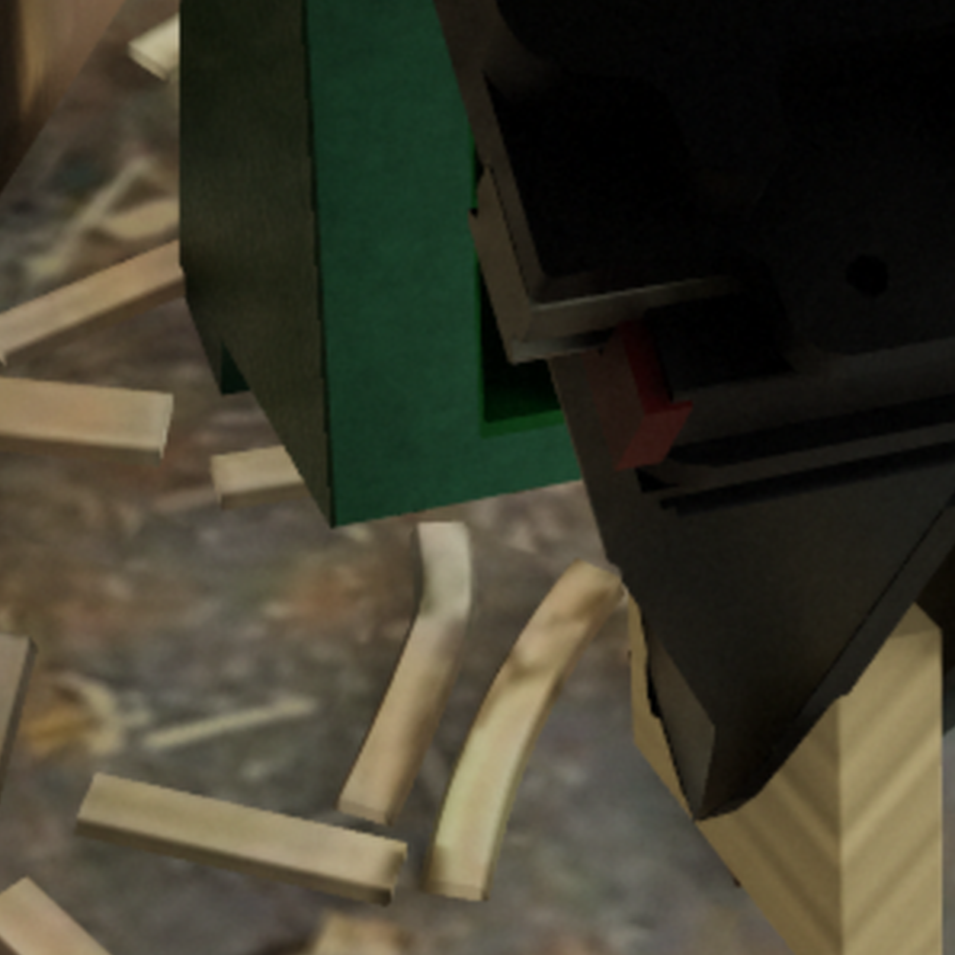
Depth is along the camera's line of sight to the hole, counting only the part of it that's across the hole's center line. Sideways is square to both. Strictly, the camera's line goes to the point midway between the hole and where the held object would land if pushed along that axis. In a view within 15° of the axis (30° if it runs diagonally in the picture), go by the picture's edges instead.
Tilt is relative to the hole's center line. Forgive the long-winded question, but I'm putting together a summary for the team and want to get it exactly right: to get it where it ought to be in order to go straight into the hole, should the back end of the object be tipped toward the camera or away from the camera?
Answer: Away
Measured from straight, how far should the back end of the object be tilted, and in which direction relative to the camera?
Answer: 4.3°, away from the camera
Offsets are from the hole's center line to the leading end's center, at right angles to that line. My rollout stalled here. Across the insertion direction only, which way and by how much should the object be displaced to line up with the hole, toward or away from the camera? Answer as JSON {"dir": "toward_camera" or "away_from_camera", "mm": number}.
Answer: {"dir": "toward_camera", "mm": 18}
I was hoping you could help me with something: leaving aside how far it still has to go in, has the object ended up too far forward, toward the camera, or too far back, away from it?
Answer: back
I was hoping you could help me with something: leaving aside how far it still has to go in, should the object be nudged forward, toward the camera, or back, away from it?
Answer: forward
